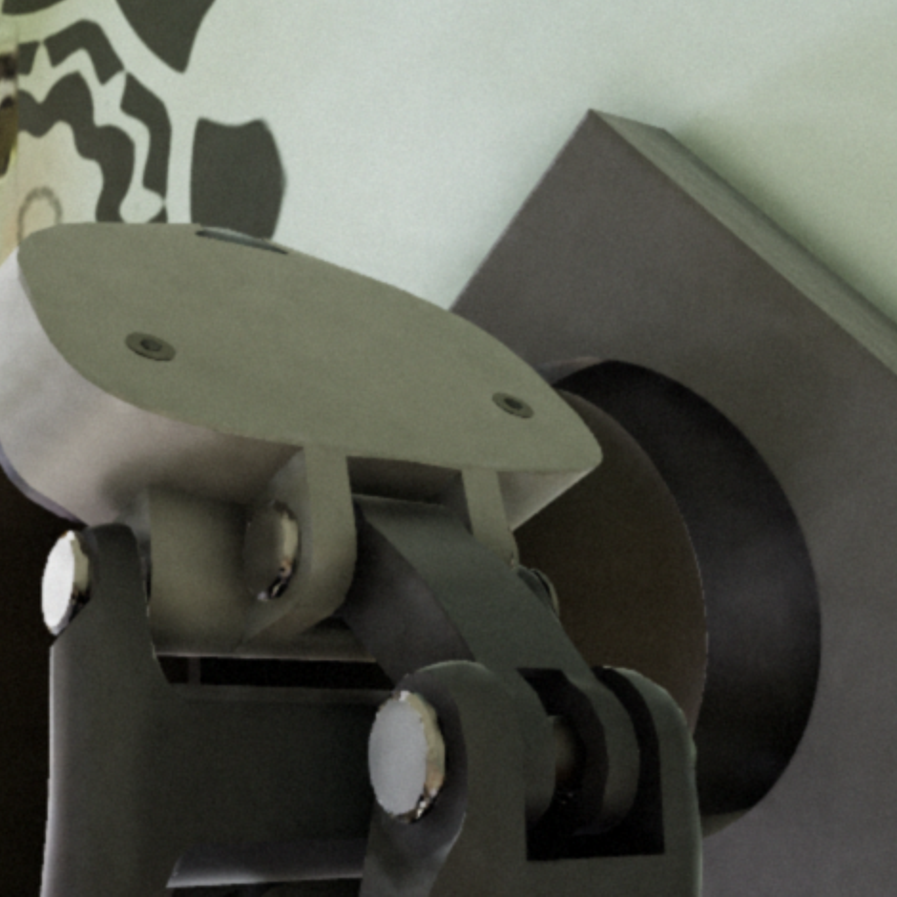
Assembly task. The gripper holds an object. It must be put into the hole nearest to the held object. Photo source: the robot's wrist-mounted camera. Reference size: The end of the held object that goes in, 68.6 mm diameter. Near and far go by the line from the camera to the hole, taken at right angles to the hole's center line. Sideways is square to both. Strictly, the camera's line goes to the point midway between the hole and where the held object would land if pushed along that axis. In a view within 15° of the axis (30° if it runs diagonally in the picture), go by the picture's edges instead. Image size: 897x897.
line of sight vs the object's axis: 45°
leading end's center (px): (537, 604)
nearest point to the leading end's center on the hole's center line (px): (570, 599)

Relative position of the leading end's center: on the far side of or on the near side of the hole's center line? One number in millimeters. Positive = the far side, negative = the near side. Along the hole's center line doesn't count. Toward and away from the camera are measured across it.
5.8

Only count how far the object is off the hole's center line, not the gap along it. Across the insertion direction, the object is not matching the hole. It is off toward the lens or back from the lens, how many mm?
Back from the lens, 5.8 mm.
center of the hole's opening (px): (591, 594)
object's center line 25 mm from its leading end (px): (408, 617)
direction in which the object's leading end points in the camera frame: [0.77, 0.13, 0.62]
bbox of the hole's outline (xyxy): [408, 357, 820, 849]

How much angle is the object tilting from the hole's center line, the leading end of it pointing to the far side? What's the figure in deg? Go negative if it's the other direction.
-10

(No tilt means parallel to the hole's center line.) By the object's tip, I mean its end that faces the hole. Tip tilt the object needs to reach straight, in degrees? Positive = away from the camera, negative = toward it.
+10°
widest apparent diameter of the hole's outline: 502 px
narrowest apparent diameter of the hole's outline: 400 px
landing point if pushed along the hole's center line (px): (558, 598)

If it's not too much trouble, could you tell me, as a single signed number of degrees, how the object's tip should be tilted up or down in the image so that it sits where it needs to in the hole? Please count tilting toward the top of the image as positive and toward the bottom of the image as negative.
+6°

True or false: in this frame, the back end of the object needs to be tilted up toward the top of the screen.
False
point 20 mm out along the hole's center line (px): (516, 614)
